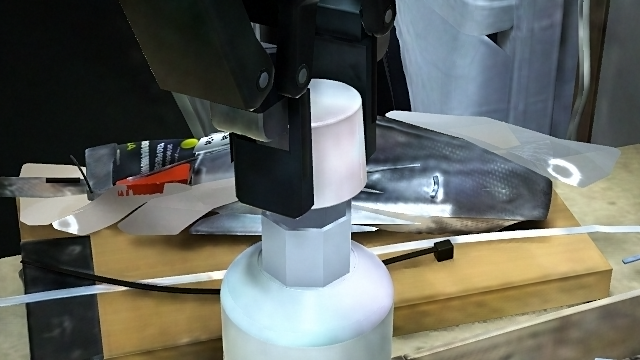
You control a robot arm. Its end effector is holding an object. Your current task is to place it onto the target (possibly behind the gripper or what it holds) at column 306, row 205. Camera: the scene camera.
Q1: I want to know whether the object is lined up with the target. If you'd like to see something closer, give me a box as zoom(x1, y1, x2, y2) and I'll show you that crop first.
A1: zoom(190, 80, 380, 270)
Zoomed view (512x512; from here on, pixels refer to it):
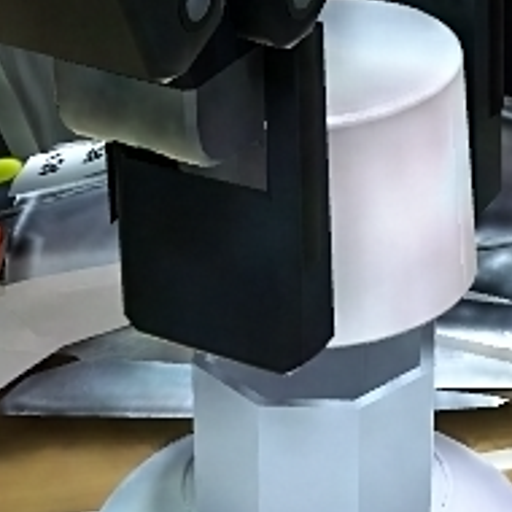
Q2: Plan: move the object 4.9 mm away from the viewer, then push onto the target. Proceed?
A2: Not yet. That move goes the wrong way. Tilt the object's rear end 4 degrees to the right and 6 degrees toward the viewer, pivoting on its lower end. Move the object 4.9 mm toward the viewer. Then push it straight on.
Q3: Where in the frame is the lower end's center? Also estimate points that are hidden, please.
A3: (324, 277)
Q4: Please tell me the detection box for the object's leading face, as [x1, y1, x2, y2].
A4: [172, 208, 477, 350]
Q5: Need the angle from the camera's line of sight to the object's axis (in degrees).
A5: 63 degrees
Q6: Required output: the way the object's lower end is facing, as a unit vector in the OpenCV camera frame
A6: [0.08, 0.89, 0.46]
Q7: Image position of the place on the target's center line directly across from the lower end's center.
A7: (314, 302)
